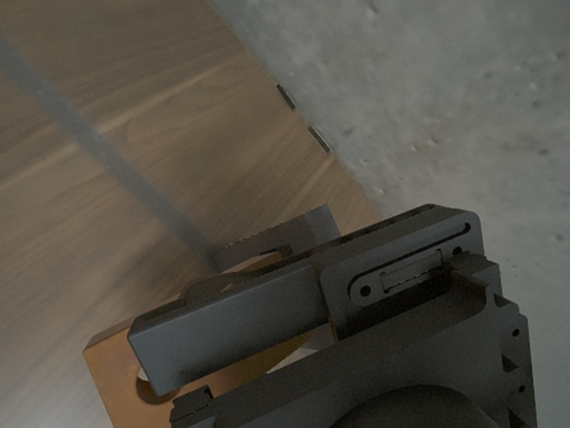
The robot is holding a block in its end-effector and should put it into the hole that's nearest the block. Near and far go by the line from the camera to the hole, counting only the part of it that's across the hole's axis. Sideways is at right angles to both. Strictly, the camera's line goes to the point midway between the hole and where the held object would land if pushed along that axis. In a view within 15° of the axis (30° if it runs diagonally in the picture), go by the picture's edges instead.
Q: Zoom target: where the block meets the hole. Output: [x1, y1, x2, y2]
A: [140, 88, 480, 428]
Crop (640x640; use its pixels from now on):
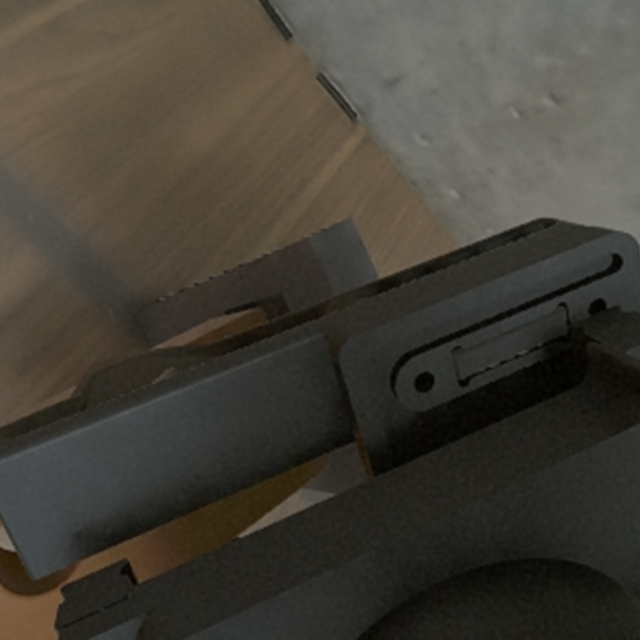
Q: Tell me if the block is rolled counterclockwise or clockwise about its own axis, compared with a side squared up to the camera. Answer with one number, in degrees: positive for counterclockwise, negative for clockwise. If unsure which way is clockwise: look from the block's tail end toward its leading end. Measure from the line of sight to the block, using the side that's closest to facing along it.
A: -14
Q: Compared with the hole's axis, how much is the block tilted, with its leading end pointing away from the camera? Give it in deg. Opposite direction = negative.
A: -6
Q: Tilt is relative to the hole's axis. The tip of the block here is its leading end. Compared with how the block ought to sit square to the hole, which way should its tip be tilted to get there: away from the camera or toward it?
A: Away from the camera
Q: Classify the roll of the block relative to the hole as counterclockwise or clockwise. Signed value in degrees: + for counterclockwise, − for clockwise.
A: 0
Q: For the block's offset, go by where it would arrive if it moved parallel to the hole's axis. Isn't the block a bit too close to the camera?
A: Yes
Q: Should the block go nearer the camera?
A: No
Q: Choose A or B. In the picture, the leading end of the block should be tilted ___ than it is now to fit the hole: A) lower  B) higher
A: B
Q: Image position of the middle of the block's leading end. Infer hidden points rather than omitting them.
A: [268, 385]
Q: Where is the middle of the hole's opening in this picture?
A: [281, 372]
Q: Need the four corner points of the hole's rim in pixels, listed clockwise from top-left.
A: [222, 310], [281, 292], [350, 444], [282, 440]
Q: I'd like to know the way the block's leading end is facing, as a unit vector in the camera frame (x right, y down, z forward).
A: [0.79, -0.34, 0.52]
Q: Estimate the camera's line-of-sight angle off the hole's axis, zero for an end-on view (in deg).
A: 58°
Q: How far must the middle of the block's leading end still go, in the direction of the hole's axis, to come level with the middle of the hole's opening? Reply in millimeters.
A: 9 mm
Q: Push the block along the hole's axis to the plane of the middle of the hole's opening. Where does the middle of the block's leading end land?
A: [287, 371]
